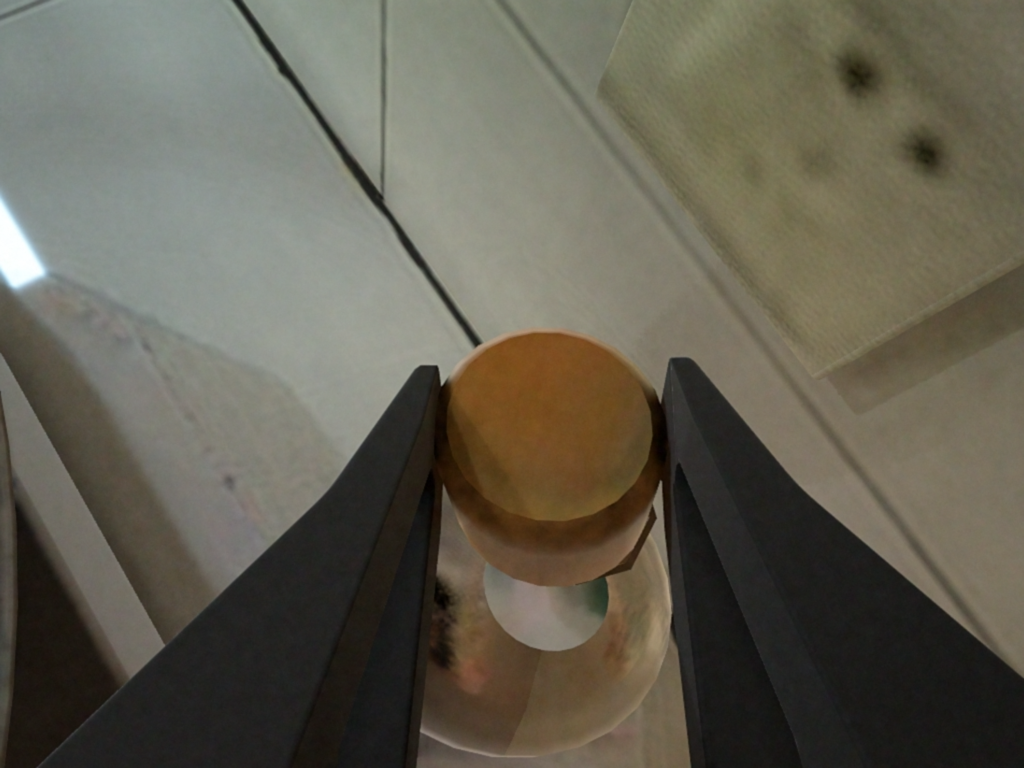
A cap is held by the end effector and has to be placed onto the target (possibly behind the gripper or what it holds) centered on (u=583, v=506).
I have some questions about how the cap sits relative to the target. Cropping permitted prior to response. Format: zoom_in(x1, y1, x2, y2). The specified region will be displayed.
zoom_in(310, 190, 770, 650)
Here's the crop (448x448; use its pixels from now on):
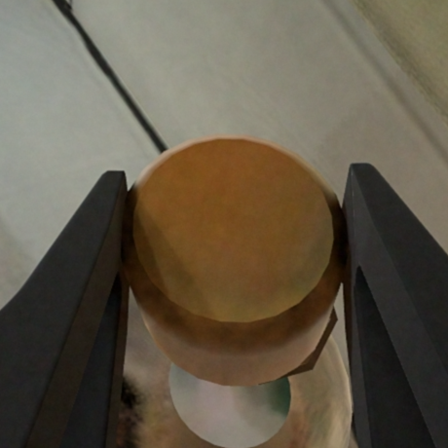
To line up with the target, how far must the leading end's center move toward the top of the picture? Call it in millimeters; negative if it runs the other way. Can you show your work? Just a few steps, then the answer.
Leading end at x=234, y=290, target at x=266, y=308
Gap along the axis ≈ 11.4 mm
Pushed straight on, it lands at x=221, y=298
Its miss has a component of 8.9 px toward the top of the picture
Scale that way ≈ 5.25 px/mm
Offset = 8.9 / 5.25 = 1.7 mm
=> -1.7
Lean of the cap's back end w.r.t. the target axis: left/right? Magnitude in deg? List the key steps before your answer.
Leading end at x=234, y=290
20 mm back along its center line: x=240, y=248
If it were straight, that would be at x=262, y=273
The difference has a component of 20.1 px left
At about 6.42 px/mm, that's 20.1 / 6.42 = 3.1 mm
Its back end leans asin(3.1 / 20) = 9° that way, so its leading end points right
=> Left, 9 deg
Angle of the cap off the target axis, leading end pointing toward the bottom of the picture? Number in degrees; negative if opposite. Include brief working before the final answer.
Leading end at x=234, y=290
20 mm back along its center line: x=240, y=248
If it were straight, that would be at x=262, y=273
The difference has a component of 24.9 px toward the top of the picture
At about 6.52 px/mm, that's 24.9 / 6.52 = 3.8 mm
Its back end leans asin(3.8 / 20) = 11° that way, so its leading end points toward the bottom of the picture
=> 11
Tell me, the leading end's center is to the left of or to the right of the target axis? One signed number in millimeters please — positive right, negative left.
-8.7
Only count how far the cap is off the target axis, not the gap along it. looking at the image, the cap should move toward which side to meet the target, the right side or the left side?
the right side
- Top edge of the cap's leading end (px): x=232, y=203
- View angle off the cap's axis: 19 deg
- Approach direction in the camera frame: [-0.16, 0.26, 0.95]
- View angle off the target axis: 16 deg
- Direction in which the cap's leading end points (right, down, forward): [0.00, 0.44, 0.90]
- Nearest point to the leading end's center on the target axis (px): x=282, y=301
